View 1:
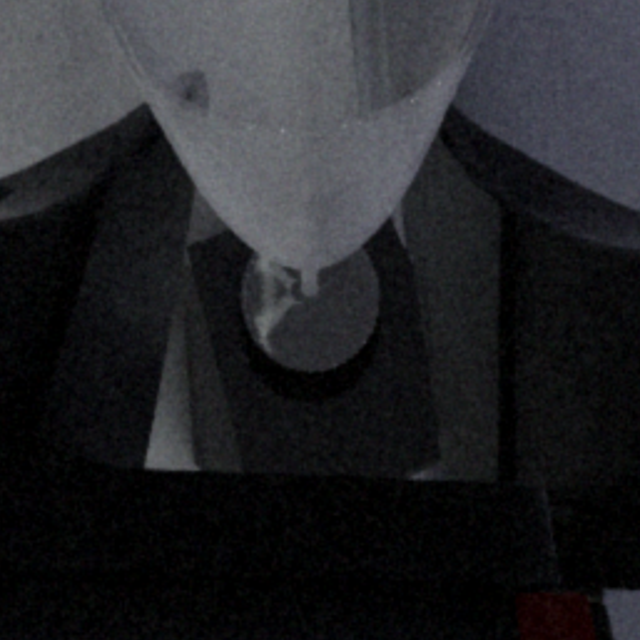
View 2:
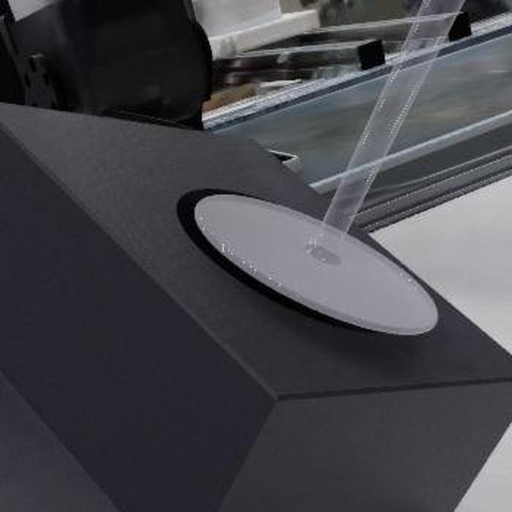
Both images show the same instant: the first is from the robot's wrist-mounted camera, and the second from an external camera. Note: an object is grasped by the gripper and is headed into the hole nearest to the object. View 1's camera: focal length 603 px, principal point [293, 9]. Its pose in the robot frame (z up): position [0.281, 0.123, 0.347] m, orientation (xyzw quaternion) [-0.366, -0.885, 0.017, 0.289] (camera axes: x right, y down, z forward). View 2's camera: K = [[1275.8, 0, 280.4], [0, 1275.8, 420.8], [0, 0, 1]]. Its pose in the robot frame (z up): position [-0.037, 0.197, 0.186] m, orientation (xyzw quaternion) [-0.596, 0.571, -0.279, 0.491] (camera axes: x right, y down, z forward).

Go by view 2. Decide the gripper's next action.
Tilt the object's tail end 2.9 deg towards the camera, pivoting on its leading end. Shift the object 4.4 mm left and 7.9 mm away from the camera. Then push it straight in.
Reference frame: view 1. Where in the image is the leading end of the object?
[310, 291]
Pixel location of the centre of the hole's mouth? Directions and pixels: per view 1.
[308, 318]
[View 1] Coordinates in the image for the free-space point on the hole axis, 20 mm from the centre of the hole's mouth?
[308, 304]
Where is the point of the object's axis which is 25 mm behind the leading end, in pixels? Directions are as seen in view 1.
[309, 276]
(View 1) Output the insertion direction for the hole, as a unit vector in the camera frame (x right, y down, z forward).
[0.03, 0.65, 0.76]
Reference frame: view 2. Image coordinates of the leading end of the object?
[316, 265]
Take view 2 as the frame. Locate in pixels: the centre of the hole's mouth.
[297, 257]
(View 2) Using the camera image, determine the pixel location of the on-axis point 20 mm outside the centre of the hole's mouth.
[337, 178]
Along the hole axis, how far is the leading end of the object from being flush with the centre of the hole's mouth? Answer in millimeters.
3.4 mm
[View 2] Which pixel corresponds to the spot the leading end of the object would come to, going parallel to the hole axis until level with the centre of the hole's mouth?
[309, 278]
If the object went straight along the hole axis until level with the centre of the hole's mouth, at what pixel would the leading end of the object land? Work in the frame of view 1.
[310, 294]
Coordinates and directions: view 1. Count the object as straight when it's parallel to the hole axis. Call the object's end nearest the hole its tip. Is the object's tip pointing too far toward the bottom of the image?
No
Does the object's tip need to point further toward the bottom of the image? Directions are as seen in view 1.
Yes
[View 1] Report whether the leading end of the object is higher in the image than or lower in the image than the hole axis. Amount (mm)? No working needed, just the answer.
9.0 mm higher
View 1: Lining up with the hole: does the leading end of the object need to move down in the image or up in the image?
Down
